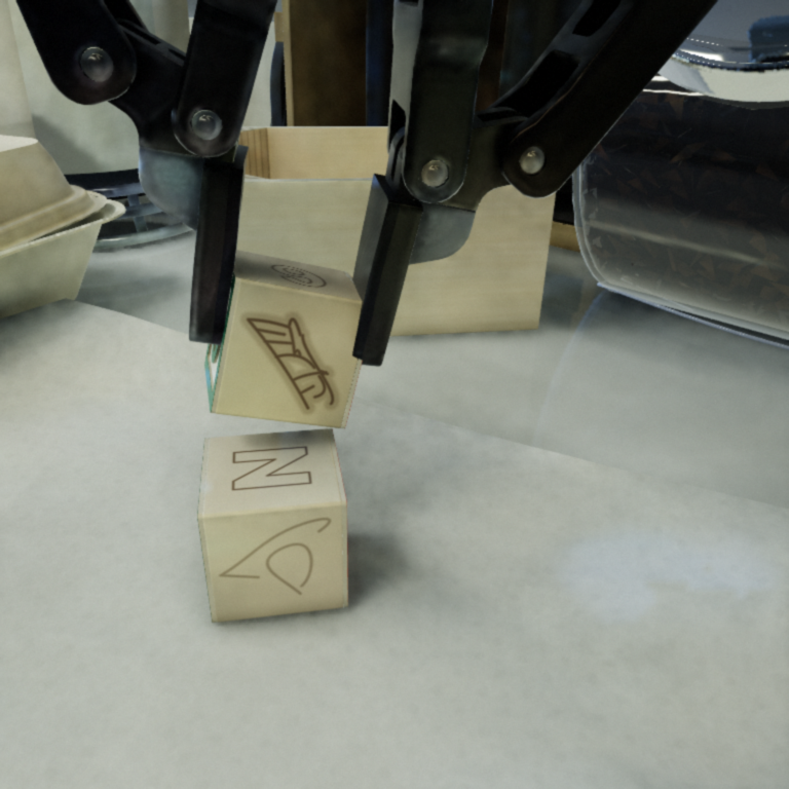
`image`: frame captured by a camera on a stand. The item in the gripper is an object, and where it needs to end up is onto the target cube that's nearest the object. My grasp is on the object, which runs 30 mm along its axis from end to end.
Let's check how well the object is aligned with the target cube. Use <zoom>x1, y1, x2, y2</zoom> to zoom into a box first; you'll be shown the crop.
<zoom>90, 180, 530, 620</zoom>
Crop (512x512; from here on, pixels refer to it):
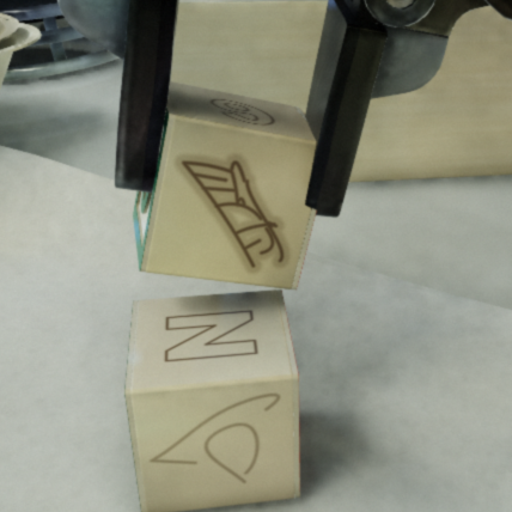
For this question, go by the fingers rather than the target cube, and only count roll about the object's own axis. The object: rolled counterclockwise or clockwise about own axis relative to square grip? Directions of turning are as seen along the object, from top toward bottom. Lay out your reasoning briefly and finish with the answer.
Across its bottom, its midline runs from (135, 241) to (280, 260)
Square in the fingers, that would run from (136, 238) to (282, 264)
So it's rolled about 7° counterclockwise
=> Counterclockwise
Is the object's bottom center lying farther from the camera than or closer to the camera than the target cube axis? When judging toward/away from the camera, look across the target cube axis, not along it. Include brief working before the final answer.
Bottom at (210, 251), target cube at (210, 334)
Gap along the axis ≈ 7.5 mm
Pushed straight on, it lands at (212, 283)
Its miss has a component of 50.7 px farther from the camera
Scale that way ≈ 2.74 px/mm
Offset = 50.7 / 2.74 = 18.5 mm
=> Farther
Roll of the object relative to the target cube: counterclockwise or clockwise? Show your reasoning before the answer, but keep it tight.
Across its bottom, its midline runs from (135, 241) to (280, 260)
Matched to the target cube, that would run from (135, 239) to (281, 263)
So it's rolled about 5° counterclockwise
=> Counterclockwise
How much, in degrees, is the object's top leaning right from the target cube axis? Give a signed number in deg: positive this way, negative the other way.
15
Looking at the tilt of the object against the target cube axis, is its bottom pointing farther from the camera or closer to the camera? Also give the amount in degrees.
6° closer
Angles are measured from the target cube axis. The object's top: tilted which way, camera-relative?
Away from the camera.
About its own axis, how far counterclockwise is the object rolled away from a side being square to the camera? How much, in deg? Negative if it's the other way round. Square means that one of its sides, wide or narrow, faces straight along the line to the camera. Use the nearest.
12
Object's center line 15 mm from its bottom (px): (225, 181)
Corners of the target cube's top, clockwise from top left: (132, 298), (282, 287), (299, 375), (123, 392)
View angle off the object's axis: 69°
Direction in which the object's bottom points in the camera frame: [-0.25, 0.91, 0.33]
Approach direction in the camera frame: [-0.02, 0.88, 0.48]
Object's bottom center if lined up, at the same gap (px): (208, 300)
